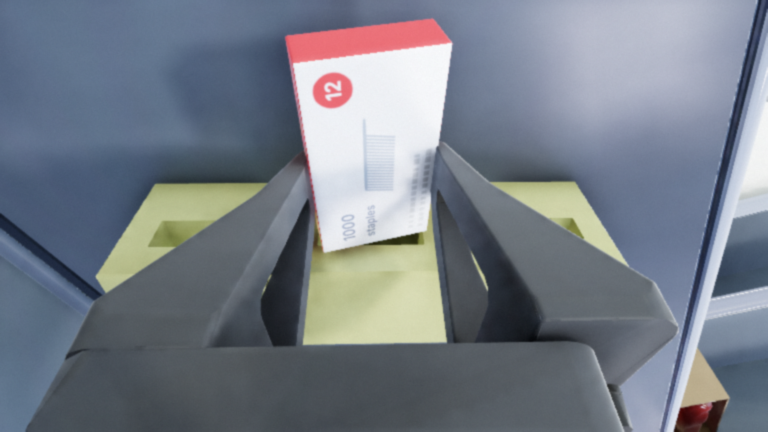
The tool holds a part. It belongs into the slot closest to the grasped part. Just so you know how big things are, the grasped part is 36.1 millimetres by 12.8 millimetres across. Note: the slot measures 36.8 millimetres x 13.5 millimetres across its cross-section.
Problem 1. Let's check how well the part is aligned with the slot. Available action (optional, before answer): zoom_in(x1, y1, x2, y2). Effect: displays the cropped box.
zoom_in(190, 0, 550, 360)
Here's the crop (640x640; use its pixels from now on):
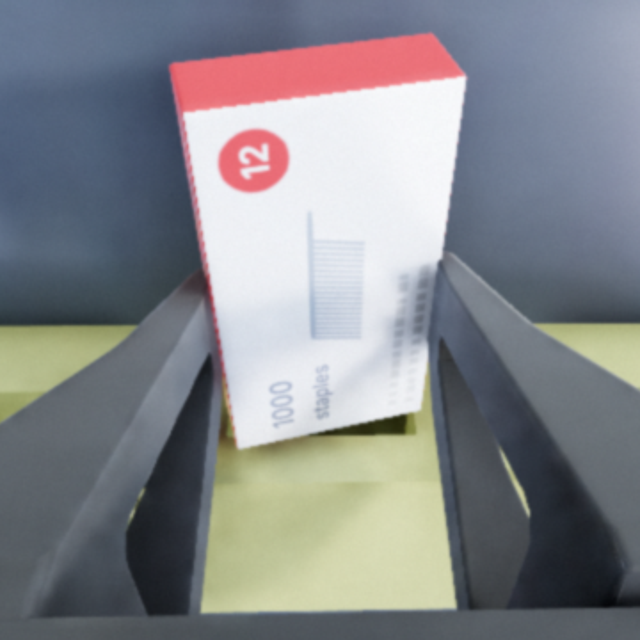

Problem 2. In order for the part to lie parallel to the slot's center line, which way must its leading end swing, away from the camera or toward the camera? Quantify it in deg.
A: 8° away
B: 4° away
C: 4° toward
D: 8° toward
D

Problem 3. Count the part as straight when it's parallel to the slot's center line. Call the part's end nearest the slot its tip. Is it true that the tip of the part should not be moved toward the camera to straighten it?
No

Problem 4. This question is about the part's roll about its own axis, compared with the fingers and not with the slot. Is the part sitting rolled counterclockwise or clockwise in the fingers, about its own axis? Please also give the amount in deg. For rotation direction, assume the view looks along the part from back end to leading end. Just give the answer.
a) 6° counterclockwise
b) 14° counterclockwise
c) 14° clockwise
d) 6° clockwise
b

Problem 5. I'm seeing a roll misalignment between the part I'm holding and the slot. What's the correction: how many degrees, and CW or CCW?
14° CW

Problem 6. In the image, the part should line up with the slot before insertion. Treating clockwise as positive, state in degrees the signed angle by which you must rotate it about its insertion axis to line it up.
+14°

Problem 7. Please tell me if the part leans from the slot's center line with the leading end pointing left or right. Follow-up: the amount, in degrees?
1° right

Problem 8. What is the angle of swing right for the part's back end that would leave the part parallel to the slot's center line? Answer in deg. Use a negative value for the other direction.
1

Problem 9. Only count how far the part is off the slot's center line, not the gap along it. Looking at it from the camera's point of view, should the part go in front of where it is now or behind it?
behind

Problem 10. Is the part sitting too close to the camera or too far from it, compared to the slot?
Too close
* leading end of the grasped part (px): (322, 405)
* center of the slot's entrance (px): (321, 412)
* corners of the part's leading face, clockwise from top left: (225, 399), (400, 364), (421, 411), (237, 450)
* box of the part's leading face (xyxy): [225, 364, 421, 450]
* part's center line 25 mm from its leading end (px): (321, 311)
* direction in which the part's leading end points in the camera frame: [-0.01, 0.66, 0.75]
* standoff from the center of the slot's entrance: 3.6 mm
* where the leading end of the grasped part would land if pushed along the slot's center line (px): (322, 418)
